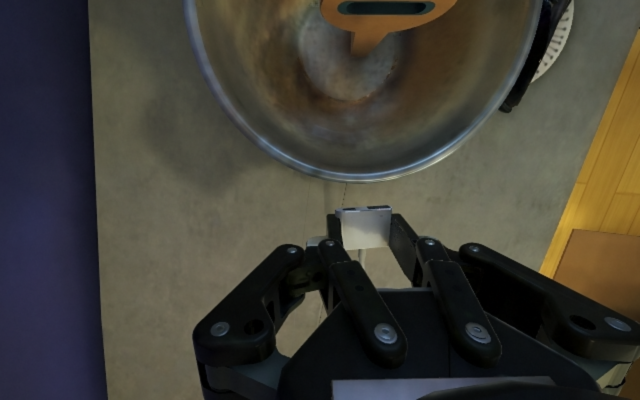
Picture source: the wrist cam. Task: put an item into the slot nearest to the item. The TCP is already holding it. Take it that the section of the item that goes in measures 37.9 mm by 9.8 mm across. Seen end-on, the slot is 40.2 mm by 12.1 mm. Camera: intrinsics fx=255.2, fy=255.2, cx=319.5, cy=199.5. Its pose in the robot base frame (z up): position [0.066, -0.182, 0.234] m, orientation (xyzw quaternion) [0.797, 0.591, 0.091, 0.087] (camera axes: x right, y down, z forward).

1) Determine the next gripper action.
Roll the item 9.7 degrees counterclockwise, as seen from its back end. Move the item 6.6 mm right and 4.9 mm toward the camera. Then push it straight in.
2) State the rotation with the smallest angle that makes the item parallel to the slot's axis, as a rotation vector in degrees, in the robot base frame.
[0, 0, 0]
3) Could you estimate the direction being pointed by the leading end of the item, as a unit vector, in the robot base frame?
[-0.96, 0.28, -0.01]
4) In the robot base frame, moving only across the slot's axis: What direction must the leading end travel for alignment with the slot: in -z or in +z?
+z
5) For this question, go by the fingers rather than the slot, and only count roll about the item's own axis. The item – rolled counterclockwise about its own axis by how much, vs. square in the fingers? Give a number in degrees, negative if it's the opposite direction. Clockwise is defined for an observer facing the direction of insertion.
-9.4
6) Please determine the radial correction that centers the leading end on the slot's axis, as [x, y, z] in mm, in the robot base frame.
[1.5, 5.0, 6.3]
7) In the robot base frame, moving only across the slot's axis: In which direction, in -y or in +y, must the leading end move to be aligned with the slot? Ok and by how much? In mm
+y, 5.0 mm
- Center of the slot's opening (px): (385, 8)
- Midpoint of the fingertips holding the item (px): (362, 226)
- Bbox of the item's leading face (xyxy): [335, 204, 392, 210]
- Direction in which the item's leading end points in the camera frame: [-0.01, -0.97, -0.24]
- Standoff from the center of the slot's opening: 106.9 mm
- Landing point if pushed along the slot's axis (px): (372, 13)
